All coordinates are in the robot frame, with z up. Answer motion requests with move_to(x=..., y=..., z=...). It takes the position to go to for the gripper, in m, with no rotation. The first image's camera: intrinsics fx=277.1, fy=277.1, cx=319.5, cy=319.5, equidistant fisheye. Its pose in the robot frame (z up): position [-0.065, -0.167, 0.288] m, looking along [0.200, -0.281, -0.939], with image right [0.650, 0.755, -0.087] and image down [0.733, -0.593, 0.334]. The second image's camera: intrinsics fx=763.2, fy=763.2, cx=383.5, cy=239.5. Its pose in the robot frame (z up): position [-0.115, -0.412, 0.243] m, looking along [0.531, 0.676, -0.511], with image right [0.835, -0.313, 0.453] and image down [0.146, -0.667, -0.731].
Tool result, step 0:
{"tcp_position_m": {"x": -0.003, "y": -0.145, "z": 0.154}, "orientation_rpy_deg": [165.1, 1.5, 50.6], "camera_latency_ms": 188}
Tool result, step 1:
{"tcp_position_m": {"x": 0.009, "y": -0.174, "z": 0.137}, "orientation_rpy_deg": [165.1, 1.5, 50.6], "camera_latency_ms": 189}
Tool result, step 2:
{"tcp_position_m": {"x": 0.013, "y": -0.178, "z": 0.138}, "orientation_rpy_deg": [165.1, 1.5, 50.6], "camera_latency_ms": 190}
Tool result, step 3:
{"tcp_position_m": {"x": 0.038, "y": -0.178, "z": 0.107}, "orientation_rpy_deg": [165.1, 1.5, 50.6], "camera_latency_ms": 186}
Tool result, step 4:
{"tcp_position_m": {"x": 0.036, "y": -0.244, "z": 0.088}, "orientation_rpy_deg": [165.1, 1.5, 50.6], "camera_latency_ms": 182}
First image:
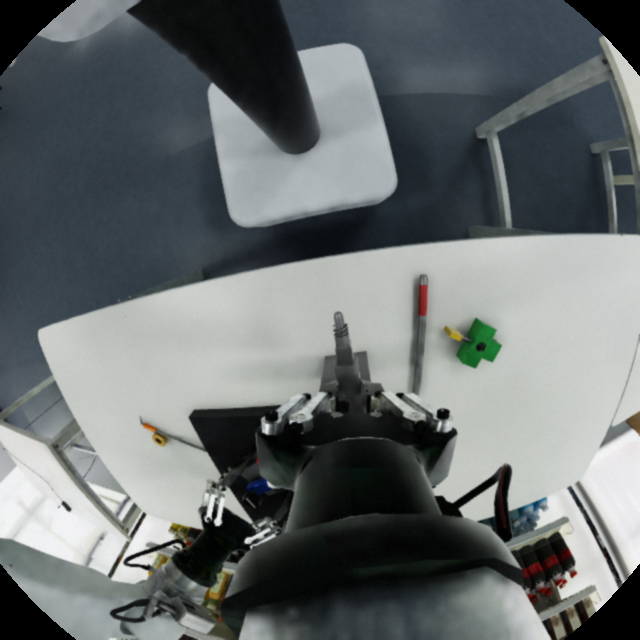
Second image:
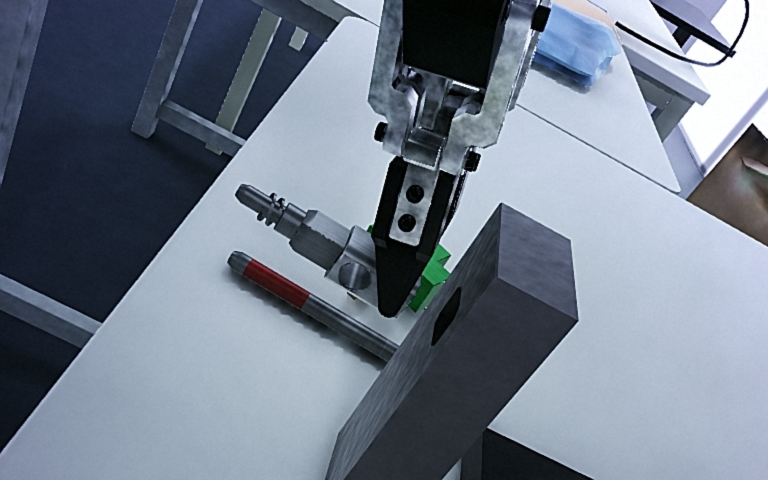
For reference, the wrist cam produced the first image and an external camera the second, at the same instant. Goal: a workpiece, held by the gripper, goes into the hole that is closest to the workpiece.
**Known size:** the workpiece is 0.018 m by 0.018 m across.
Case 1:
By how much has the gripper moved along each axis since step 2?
{"x": 0.023, "y": -0.066, "z": -0.050}
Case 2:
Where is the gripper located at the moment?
{"x": 0.036, "y": -0.244, "z": 0.088}
